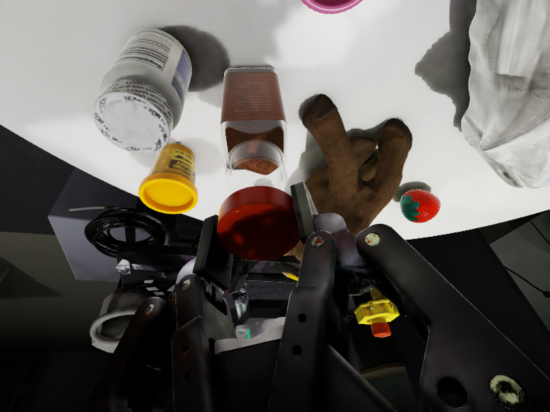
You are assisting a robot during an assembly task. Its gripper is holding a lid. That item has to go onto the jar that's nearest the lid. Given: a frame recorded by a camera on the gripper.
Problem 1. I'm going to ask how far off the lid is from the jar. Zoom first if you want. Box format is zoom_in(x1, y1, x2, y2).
zoom_in(200, 140, 340, 280)
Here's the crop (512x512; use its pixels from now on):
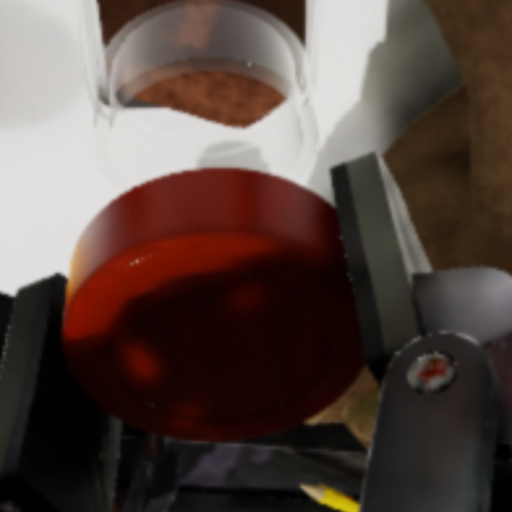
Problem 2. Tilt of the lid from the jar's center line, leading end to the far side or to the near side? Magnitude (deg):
far side, 10°
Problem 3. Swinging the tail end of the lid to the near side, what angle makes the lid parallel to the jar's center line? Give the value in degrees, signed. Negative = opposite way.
-10
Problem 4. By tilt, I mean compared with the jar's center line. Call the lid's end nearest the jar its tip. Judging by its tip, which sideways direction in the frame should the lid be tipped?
Left
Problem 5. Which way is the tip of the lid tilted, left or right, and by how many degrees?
Right, 2 degrees
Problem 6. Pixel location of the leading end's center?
(218, 282)
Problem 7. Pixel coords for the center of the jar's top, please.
(207, 145)
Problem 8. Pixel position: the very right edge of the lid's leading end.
(365, 276)
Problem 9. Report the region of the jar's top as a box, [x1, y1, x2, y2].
[93, 58, 318, 217]
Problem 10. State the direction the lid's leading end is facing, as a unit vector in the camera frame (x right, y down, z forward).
[-0.06, -0.67, 0.74]
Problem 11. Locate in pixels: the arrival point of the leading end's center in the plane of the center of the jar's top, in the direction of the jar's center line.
(210, 144)
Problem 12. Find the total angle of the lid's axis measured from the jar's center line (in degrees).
10°
